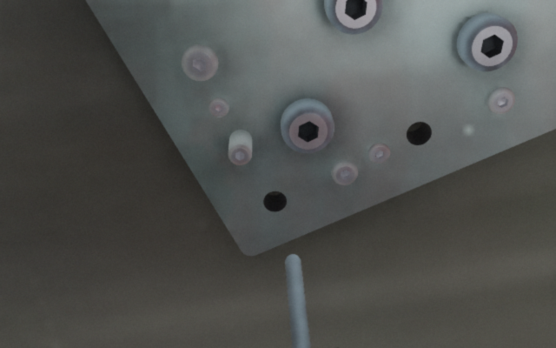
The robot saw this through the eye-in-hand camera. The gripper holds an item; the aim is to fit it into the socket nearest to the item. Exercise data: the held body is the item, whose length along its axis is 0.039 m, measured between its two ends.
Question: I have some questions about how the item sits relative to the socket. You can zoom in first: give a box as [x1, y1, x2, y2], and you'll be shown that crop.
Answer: [180, 58, 470, 348]
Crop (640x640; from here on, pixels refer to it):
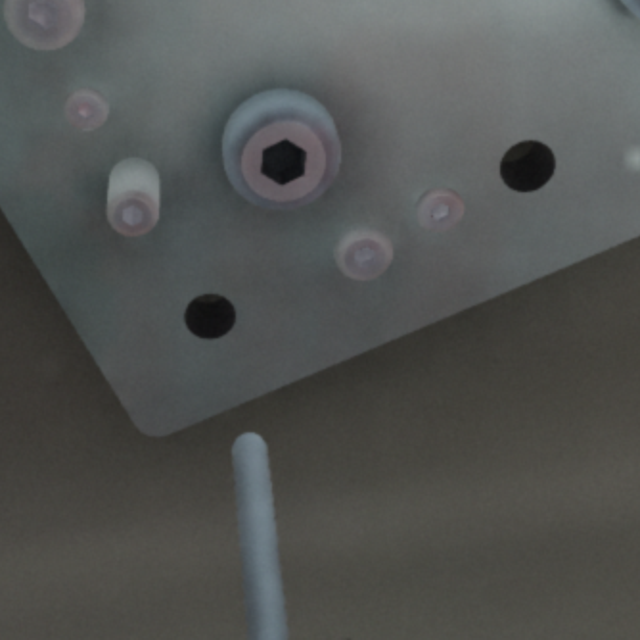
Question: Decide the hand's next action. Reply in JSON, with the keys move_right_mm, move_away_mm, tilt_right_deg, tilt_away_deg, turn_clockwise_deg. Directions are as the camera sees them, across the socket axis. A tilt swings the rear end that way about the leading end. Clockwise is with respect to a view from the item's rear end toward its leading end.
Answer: {"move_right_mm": -3.0, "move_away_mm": 2.4, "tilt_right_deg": 0, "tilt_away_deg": -1, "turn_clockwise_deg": 0}
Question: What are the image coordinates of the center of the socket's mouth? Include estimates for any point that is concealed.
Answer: (210, 316)
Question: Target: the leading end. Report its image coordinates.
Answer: (249, 445)
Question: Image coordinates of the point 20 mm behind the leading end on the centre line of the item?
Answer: (263, 587)
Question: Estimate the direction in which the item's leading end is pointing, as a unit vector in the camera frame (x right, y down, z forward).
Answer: [-0.04, -0.46, 0.89]
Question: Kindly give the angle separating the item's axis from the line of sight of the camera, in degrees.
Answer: 35°
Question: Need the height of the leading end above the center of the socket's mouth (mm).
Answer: 30 mm
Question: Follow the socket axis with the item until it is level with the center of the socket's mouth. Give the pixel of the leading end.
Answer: (234, 296)
